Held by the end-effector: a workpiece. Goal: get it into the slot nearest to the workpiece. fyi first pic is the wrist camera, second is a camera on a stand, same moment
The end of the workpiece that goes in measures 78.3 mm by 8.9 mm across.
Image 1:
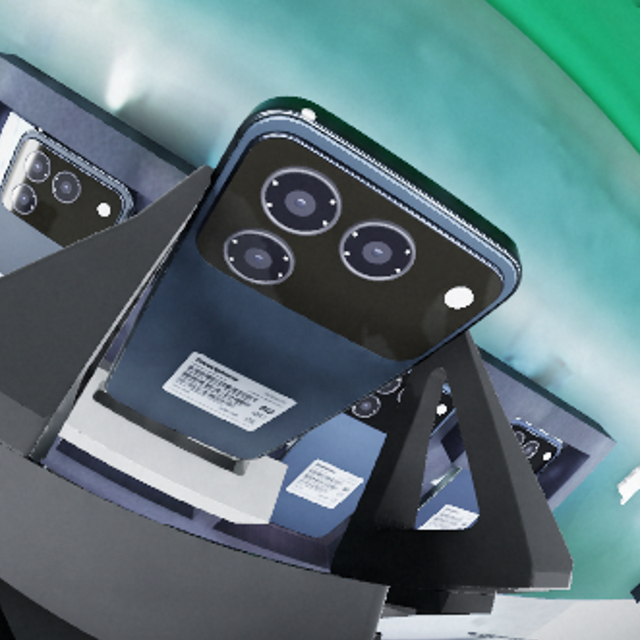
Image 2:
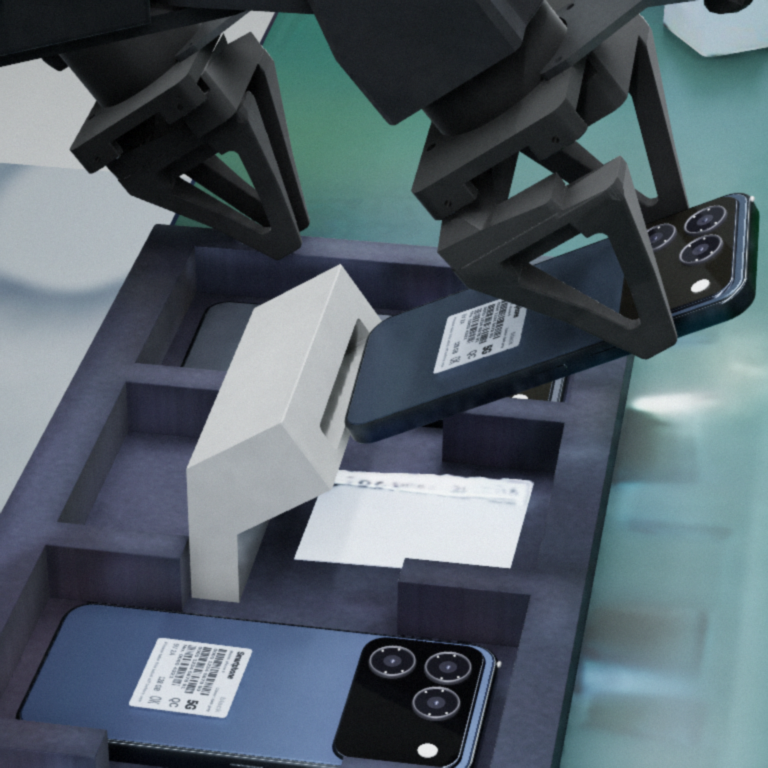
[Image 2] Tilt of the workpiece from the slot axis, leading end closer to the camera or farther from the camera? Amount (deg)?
4 deg closer
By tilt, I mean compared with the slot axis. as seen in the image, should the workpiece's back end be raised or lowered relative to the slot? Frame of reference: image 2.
it should be raised.
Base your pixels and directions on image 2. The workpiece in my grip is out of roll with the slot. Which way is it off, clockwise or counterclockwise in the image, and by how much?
Counterclockwise, by 2°.
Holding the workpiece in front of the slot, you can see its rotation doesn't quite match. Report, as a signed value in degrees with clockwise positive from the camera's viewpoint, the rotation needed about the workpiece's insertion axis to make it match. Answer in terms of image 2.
+2 degrees
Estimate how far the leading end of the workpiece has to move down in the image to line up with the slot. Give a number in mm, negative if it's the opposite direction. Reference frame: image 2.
-3.5
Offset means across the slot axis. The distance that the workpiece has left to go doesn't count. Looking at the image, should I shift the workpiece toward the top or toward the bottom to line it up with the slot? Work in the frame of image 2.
Shift it toward the top of the image.
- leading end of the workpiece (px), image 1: (179, 425)
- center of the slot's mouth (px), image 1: (173, 431)
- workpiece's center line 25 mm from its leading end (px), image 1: (197, 408)
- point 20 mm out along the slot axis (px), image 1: (185, 424)
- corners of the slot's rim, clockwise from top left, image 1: (102, 377), (251, 457), (244, 478), (90, 398)
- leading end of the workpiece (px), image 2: (358, 386)
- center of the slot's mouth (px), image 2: (347, 381)
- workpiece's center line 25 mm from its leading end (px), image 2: (417, 365)
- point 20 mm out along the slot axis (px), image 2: (390, 360)
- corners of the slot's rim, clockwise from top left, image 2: (357, 316), (374, 339), (336, 451), (318, 427)
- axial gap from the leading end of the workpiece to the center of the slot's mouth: 3.2 mm
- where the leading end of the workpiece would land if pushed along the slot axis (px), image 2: (352, 390)
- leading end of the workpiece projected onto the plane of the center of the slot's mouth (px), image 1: (178, 426)
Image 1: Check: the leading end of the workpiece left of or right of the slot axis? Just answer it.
right
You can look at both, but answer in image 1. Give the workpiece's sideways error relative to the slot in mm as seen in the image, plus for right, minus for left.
+2.1 mm
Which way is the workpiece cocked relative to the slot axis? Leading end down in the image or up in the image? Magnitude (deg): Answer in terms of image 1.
7 deg down
